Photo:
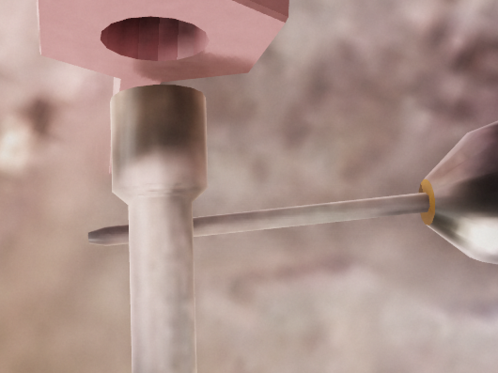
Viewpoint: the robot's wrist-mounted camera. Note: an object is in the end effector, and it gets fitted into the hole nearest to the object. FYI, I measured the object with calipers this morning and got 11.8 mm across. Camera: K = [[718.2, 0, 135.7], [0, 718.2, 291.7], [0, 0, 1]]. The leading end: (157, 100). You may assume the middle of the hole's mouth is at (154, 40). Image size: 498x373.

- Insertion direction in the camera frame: [0.04, -1.00, 0.05]
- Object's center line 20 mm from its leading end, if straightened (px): (150, 259)
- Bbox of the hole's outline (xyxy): [100, 16, 208, 60]
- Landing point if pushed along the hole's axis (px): (159, 63)
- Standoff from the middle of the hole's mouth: 4.7 mm

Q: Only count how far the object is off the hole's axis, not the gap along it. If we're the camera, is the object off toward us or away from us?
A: away from us

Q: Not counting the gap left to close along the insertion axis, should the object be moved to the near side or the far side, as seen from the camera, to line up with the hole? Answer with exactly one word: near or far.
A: near
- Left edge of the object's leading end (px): (109, 101)

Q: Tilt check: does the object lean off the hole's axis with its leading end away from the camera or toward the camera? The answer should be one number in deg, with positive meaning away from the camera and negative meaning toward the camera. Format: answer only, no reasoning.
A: -1
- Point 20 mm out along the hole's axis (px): (146, 211)

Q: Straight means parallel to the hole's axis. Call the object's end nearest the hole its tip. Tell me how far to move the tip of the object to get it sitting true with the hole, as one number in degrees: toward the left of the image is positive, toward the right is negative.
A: -4°

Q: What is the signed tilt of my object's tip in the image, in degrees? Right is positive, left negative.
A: -4°
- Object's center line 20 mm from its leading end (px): (161, 259)
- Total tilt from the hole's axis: 4°
